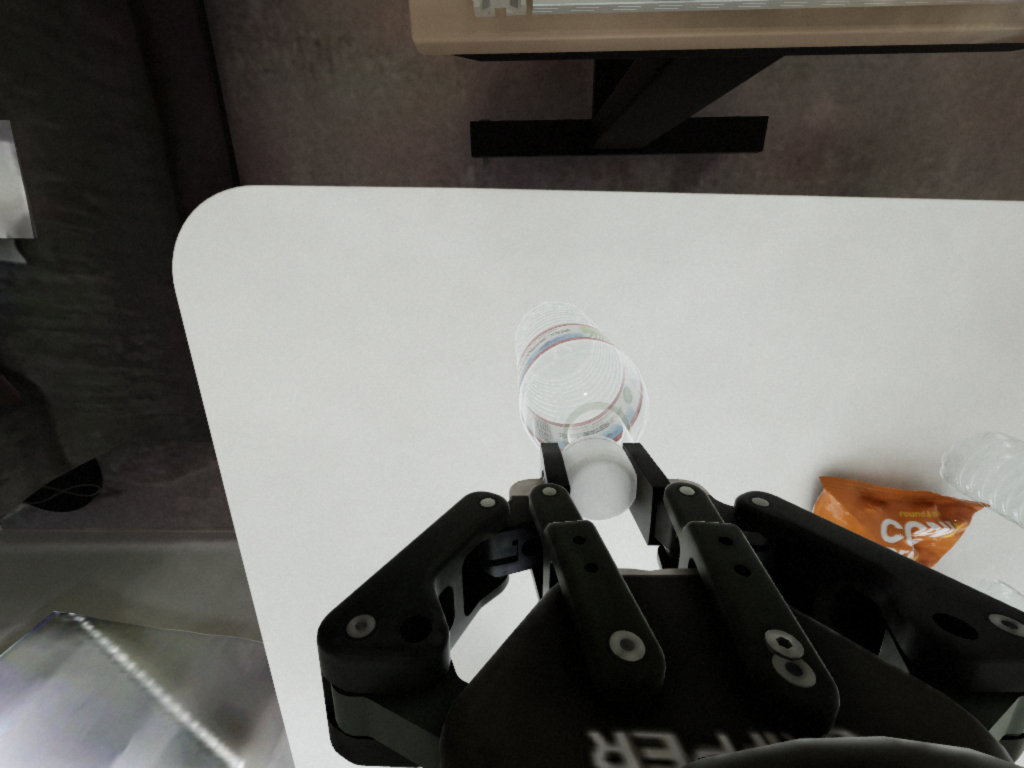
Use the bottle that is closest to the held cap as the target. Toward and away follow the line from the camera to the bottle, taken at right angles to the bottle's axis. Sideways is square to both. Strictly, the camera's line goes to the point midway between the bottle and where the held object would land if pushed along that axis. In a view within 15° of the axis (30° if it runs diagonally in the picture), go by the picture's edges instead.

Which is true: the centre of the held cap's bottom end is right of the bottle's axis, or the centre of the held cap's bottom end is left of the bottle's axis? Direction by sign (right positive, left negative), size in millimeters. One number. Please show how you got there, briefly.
Leading end at [591, 468], bottle at [596, 435]
Gap along the axis ≈ 18.6 mm
Pushed straight on, it lands at [583, 446]
Its miss has a component of 16.2 px left
Scale that way ≈ 2.35 px/mm
Offset = 16.2 / 2.35 = 6.9 mm
=> -6.9
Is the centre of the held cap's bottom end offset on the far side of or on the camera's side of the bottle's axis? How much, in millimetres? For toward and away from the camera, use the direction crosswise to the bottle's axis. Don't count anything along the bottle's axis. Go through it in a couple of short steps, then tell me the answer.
Leading end at [591, 468], bottle at [596, 435]
Gap along the axis ≈ 18.6 mm
Pushed straight on, it lands at [583, 446]
Its miss has a component of 5.4 px away from the camera
Scale that way ≈ 2.07 px/mm
Offset = 5.4 / 2.07 = 2.6 mm
=> far side, 2.6 mm
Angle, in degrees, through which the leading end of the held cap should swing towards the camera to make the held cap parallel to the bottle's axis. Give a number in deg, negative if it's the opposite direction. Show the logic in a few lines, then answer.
If it were straight, the held cap would be seen about 33° from end-on
It's seen about 30° from end-on
Its back end leans 33 - 30 = 3° towards the camera, so its leading end points away from the camera
=> +3
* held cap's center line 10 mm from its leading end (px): [596, 482]
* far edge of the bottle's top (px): [607, 463]
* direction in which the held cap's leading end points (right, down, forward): [0.00, -0.29, 0.96]
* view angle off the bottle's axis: 29 degrees
